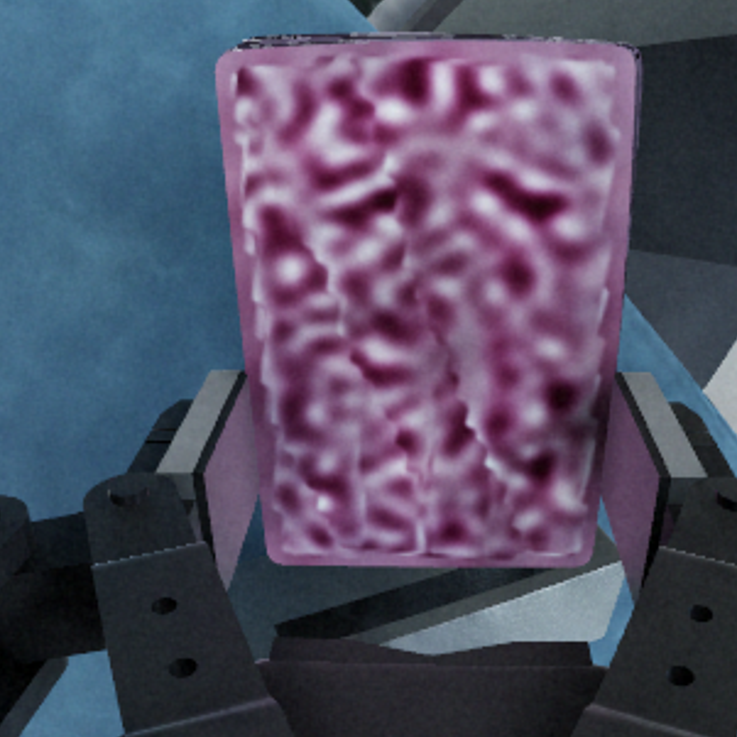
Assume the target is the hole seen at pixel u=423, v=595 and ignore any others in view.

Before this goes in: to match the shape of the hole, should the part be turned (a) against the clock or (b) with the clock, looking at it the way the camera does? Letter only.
a
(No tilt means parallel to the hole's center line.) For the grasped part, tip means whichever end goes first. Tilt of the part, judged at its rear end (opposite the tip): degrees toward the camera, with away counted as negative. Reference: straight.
-6°
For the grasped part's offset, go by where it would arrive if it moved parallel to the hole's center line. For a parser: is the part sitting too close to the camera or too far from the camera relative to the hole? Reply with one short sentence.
It is too close to the camera.
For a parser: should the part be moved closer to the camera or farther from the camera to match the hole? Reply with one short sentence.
It should be moved farther from the camera.
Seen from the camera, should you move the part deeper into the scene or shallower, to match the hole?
Deeper
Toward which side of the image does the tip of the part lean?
Right
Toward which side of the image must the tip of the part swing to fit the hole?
Left
